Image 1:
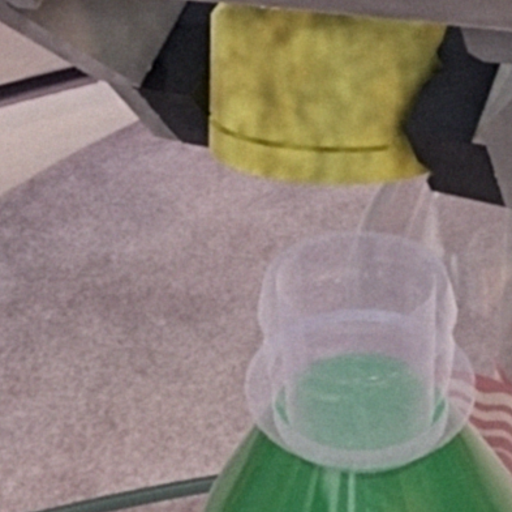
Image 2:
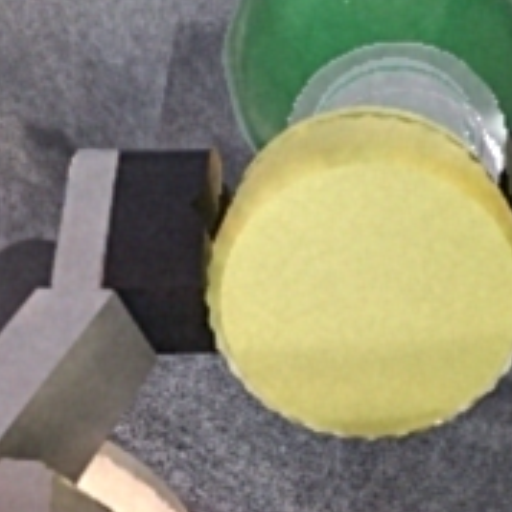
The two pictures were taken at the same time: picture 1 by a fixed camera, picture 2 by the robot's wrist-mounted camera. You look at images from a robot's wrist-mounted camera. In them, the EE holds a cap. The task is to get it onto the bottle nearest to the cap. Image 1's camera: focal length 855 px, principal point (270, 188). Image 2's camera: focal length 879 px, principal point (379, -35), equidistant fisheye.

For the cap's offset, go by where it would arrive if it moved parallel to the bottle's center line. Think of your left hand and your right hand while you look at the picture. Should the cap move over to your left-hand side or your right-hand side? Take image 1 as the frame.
It should move over to the right-hand side.
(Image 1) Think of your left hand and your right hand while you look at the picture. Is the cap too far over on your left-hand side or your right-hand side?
It's too far over on the left-hand side.
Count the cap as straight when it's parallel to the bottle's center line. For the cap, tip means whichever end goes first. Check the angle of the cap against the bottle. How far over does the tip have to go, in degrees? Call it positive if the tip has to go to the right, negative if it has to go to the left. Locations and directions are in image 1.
+4.8°
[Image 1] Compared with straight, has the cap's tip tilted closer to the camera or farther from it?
Closer to the camera.
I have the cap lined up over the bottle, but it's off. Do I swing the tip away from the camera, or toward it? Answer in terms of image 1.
Away from the camera.
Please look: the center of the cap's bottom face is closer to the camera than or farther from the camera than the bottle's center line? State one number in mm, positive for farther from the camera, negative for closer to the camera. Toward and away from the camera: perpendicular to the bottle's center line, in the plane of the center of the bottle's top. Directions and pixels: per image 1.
5.1
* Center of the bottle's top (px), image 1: (354, 277)
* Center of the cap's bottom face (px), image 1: (326, 147)
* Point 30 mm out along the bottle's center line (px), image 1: (347, 66)
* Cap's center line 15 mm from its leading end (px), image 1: (331, 33)
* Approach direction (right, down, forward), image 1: [0.07, 0.89, 0.46]
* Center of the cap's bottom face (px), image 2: (367, 243)
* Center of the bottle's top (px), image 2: (404, 199)
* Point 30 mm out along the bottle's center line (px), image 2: (424, 324)
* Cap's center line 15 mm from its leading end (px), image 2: (370, 291)
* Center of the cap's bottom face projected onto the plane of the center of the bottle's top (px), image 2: (363, 181)
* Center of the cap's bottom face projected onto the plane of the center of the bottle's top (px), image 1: (332, 258)
